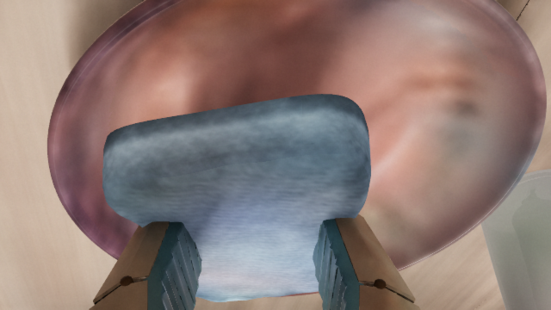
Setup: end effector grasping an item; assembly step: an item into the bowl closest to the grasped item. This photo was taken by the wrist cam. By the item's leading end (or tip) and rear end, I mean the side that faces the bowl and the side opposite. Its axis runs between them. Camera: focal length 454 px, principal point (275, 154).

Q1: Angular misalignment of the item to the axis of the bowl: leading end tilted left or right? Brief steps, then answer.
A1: Leading end at (254, 205)
20 mm back along its center line: (256, 255)
If it were straight, that would be at (257, 251)
The difference has a component of 2.4 px left
At about 2.81 px/mm, that's 2.4 / 2.81 = 0.9 mm
Its rear end leans asin(0.9 / 20) = 3° that way, so its leading end points right
Final answer: right
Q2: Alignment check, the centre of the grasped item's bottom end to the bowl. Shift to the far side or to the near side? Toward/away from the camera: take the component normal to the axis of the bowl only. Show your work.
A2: Leading end at (254, 205), bowl at (300, 190)
Gap along the axis ≈ 19.0 mm
Pushed straight in, it lands at (251, 168)
Its miss has a component of 27.8 px to the near side
Scale that way ≈ 1.5 px/mm
Offset = 27.8 / 1.5 = 18.5 mm
Final answer: far side
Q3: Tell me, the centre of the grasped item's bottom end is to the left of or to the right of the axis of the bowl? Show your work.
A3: Leading end at (254, 205), bowl at (300, 190)
Gap along the axis ≈ 19.0 mm
Pushed straight in, it lands at (251, 168)
Its miss has a component of 46.4 px left
Scale that way ≈ 2.35 px/mm
Offset = 46.4 / 2.35 = 19.7 mm
Final answer: left
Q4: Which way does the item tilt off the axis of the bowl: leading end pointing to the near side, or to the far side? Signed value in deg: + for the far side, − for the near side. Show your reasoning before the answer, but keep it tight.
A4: If it were straight, the item would be seen about 53° from end-on
It's seen about 64° from end-on
Its rear end leans 64 - 53 = 11° to the far side, so its leading end points to the near side
Final answer: -11
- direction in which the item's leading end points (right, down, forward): [-0.06, -0.85, 0.53]
